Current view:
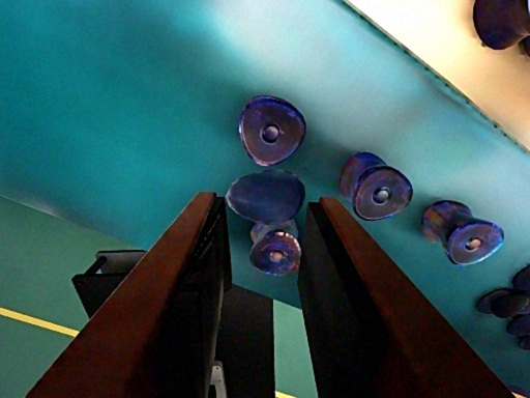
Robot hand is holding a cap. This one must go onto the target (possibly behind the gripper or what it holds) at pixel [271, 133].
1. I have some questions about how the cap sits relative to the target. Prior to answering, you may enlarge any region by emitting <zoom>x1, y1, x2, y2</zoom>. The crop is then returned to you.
<zoom>130, 40, 370, 280</zoom>
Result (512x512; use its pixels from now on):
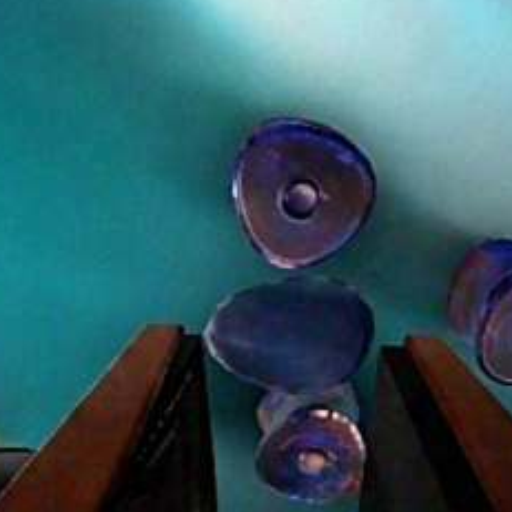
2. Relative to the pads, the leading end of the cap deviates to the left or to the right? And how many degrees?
Can't tell exactly from this view: somewhere between 22.0° left and 6.0° right. A closer look or another angle would help.
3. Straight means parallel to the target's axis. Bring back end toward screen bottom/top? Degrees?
Toward screen top, 21.7°
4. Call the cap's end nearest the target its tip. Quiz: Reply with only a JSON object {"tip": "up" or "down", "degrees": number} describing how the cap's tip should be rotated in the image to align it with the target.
{"tip": "down", "degrees": 21.7}
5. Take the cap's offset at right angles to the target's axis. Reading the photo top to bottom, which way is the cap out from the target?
Toward the bottom
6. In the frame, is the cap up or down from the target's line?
It's down from the line in the frame.
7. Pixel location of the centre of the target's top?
(301, 198)
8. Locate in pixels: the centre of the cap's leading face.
(293, 336)
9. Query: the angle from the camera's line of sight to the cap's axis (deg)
46.3°
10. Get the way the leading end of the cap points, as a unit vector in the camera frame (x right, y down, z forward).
[0.00, -0.73, 0.69]
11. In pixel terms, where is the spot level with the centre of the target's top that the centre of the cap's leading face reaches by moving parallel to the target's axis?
(291, 266)
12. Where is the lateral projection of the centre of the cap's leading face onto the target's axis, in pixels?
(308, 245)
